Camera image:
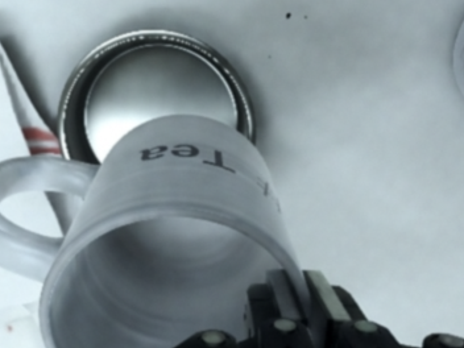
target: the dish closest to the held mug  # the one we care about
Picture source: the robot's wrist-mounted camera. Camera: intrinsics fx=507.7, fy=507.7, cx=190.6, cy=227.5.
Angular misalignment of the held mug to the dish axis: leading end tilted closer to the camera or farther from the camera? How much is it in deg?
2.5 deg closer
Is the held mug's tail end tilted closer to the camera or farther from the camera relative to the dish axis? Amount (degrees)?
2.5 deg farther
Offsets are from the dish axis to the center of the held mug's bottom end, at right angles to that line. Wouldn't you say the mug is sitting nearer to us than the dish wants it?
No
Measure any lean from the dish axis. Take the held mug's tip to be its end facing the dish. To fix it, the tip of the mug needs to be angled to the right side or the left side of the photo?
It needs to be angled to the right side.
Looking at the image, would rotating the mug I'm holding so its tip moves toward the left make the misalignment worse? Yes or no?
Yes
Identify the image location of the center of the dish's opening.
(156, 136)
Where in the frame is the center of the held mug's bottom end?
(184, 200)
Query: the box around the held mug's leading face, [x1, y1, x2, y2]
[97, 113, 272, 274]
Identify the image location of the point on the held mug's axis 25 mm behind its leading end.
(182, 224)
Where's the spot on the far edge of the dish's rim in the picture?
(138, 217)
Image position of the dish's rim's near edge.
(176, 41)
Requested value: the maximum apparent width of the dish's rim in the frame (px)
185
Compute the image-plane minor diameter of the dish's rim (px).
178
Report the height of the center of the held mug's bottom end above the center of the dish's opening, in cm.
2.59
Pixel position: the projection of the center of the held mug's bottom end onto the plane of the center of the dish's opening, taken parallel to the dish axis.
(186, 181)
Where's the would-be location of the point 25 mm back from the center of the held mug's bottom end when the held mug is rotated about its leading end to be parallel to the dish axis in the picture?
(181, 222)
